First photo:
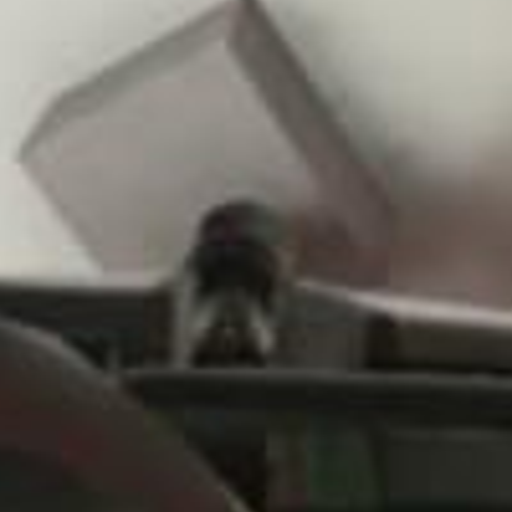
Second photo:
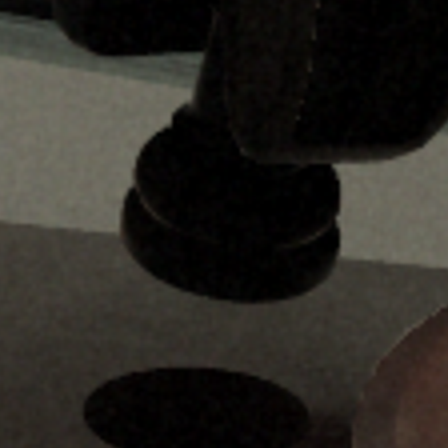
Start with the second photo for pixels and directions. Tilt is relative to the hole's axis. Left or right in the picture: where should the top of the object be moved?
Left
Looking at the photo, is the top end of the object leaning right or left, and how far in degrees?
Right, 6°
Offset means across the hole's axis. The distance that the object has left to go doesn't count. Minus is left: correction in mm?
-1.3 mm
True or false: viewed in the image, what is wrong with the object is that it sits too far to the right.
True
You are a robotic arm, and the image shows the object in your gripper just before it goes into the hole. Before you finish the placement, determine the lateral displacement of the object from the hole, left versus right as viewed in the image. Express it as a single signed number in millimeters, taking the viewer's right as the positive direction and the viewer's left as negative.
+1.3 mm
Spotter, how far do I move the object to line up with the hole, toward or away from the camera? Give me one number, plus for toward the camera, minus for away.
+1.5 mm
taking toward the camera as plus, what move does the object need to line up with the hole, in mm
+1.5 mm
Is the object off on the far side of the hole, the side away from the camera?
Yes
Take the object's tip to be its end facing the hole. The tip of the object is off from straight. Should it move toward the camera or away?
toward
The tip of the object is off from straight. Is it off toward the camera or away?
away
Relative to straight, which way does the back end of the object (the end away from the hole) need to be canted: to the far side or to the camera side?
Far side
